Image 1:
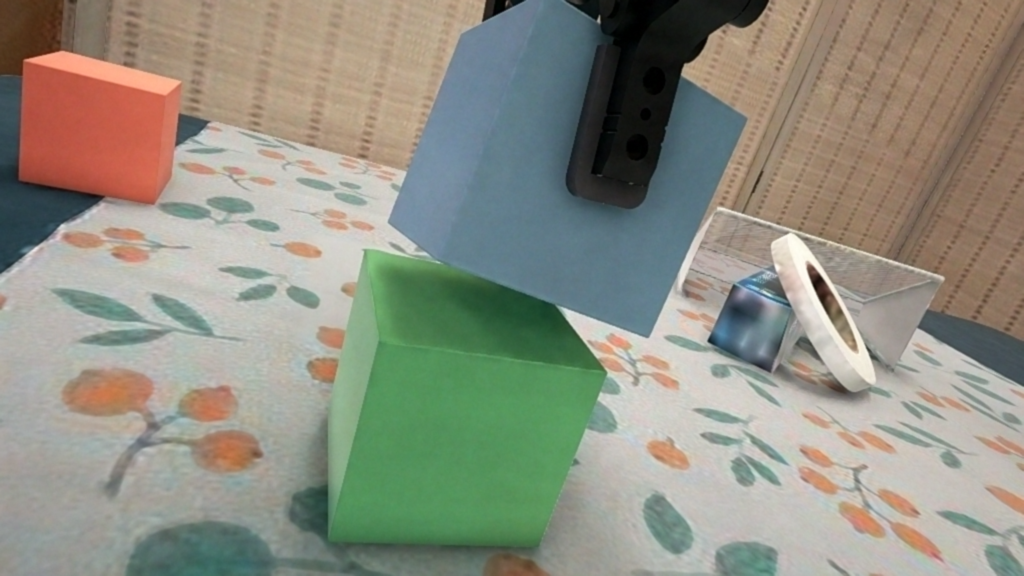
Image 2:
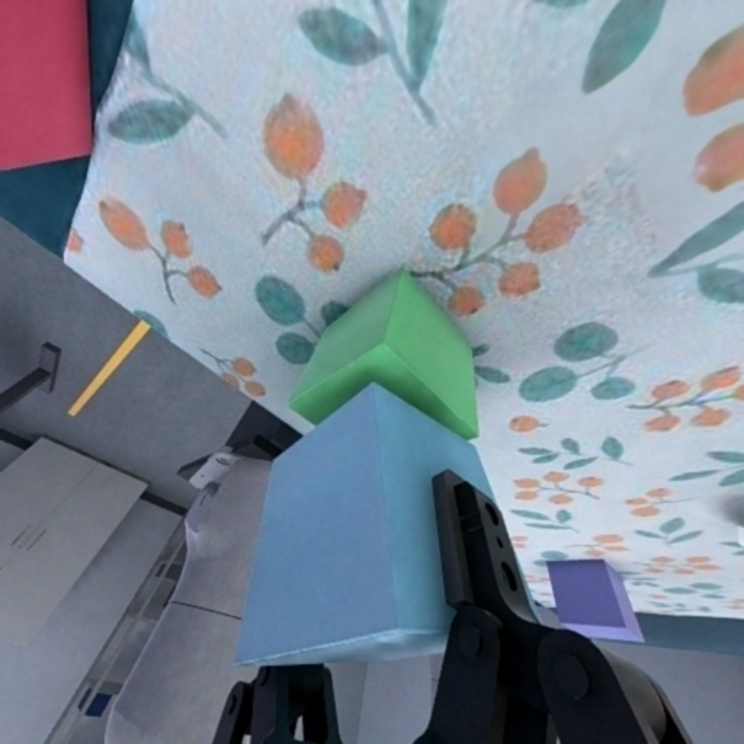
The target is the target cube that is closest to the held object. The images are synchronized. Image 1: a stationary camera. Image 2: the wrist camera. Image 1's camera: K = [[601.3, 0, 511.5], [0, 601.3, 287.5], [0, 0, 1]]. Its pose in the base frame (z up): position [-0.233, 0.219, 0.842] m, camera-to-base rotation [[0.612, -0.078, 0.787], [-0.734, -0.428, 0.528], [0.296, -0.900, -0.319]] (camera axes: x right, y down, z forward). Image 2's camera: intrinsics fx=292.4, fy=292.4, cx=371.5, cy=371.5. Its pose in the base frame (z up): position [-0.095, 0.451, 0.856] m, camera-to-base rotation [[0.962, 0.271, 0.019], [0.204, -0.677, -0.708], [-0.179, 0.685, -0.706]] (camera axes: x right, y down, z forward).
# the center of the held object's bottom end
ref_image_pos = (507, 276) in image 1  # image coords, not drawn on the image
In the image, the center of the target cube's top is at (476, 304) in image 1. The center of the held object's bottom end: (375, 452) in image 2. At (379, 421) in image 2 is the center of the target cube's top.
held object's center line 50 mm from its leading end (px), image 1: (567, 130)
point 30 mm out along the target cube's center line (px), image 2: (367, 477)
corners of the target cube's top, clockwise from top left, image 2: (284, 406), (383, 342), (481, 437), (376, 469)
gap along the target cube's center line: 0.0133 m
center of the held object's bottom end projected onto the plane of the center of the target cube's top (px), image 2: (380, 430)
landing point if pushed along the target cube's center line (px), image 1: (495, 312)
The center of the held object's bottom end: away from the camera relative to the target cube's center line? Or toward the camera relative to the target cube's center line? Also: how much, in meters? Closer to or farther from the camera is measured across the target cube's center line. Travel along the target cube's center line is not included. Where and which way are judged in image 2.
away, 0.0072 m
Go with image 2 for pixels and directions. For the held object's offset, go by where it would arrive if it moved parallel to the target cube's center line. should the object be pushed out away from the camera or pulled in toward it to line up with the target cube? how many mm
pulled in toward the camera, 7.2 mm
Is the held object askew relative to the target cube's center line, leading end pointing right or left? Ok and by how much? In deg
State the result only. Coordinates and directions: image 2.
left, 14°
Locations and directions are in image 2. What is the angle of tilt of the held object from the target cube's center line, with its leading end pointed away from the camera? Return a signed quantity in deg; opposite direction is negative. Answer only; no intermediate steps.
3
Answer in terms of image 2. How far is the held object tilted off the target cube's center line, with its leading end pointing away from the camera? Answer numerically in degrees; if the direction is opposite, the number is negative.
3
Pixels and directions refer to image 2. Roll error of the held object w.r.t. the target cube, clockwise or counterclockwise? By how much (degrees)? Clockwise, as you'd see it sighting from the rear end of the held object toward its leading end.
counterclockwise, 2°
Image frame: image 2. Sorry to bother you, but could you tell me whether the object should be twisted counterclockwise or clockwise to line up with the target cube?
Clockwise
